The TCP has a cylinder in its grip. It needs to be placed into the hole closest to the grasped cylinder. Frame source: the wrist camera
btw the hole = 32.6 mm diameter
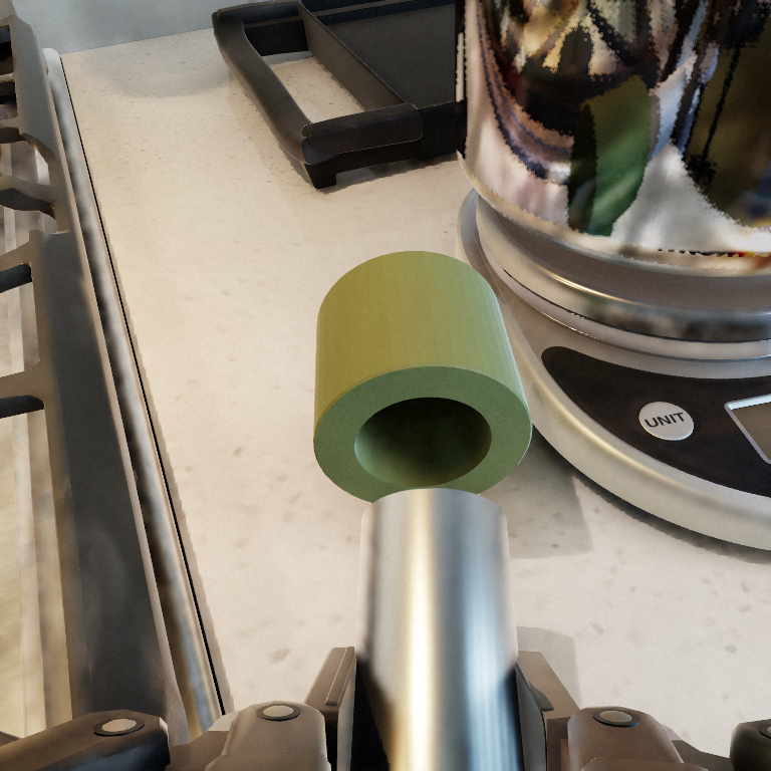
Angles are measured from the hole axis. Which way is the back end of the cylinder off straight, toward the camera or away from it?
Away from the camera, by 8°.
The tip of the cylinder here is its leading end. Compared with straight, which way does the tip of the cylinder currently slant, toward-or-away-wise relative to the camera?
Toward the camera
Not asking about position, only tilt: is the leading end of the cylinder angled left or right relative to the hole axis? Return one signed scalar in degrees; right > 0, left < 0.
+6
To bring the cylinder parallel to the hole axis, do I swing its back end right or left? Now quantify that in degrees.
Right, 6°
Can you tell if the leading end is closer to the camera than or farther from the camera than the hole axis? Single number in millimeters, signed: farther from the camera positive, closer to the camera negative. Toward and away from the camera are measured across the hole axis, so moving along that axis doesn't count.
+0.3
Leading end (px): (433, 522)
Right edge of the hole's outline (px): (491, 436)
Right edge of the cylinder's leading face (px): (506, 520)
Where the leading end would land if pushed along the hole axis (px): (423, 445)
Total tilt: 10°
